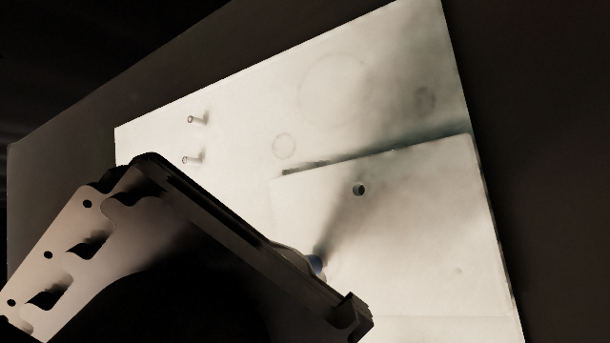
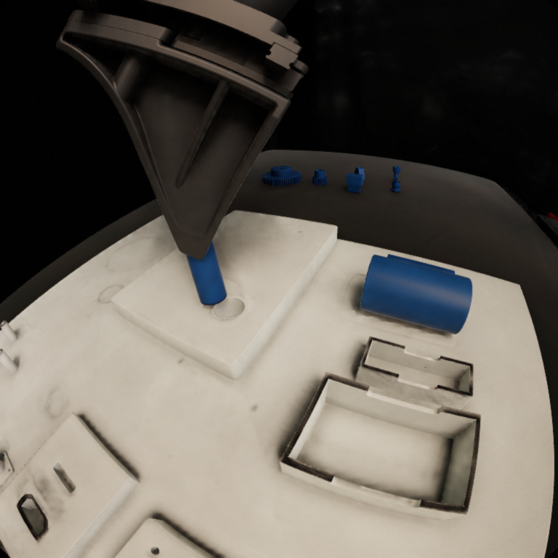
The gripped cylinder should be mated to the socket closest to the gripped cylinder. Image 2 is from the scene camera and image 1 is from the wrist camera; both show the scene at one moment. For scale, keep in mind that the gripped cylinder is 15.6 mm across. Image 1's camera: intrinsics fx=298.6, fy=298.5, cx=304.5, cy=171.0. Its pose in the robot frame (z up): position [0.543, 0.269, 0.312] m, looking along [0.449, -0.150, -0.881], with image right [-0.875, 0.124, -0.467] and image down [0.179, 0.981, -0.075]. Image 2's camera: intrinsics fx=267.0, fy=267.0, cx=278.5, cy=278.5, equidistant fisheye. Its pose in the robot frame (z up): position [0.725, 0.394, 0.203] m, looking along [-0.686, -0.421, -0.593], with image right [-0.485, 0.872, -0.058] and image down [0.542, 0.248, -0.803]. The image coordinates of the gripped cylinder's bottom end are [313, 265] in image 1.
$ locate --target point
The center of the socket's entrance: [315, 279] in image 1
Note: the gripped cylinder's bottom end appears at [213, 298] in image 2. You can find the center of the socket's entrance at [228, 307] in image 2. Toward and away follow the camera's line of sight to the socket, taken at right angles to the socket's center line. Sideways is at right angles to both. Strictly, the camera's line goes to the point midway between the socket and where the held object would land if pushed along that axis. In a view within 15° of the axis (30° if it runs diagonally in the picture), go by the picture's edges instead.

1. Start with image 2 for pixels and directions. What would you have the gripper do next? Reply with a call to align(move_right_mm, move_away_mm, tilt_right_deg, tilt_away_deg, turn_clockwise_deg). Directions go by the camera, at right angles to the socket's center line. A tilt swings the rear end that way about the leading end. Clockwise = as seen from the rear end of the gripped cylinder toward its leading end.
align(6.8, -8.2, 2, -9, 0)
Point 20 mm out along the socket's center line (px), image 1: [303, 286]
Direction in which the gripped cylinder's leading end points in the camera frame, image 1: [0.41, 0.22, 0.89]
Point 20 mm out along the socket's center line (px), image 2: [221, 277]
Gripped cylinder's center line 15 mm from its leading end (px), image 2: [206, 274]
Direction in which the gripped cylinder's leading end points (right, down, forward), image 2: [0.13, 0.87, 0.48]
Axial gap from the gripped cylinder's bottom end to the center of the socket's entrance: 2.5 mm
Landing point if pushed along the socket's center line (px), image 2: [214, 301]
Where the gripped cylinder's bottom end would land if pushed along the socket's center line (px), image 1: [314, 264]
